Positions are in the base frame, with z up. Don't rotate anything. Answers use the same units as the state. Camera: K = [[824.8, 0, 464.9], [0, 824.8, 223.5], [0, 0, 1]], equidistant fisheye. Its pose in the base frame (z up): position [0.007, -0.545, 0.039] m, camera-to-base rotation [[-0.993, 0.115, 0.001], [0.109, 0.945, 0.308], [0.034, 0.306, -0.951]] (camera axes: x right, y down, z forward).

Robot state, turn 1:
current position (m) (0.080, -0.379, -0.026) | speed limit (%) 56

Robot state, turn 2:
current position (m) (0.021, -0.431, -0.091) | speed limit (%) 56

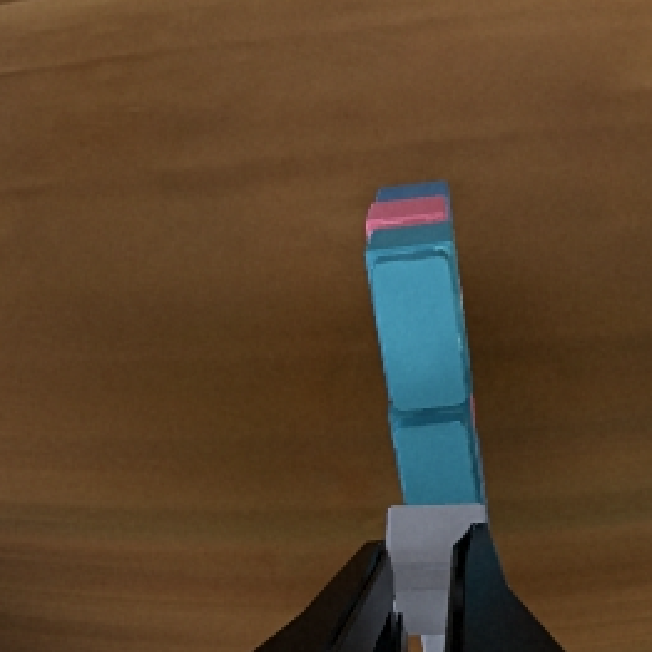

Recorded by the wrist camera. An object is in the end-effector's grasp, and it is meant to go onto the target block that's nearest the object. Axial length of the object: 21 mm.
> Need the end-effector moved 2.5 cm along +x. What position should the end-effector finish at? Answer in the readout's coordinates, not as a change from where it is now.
(0.046, -0.431, -0.091)

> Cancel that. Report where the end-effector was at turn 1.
(0.080, -0.379, -0.026)

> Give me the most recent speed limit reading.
56%
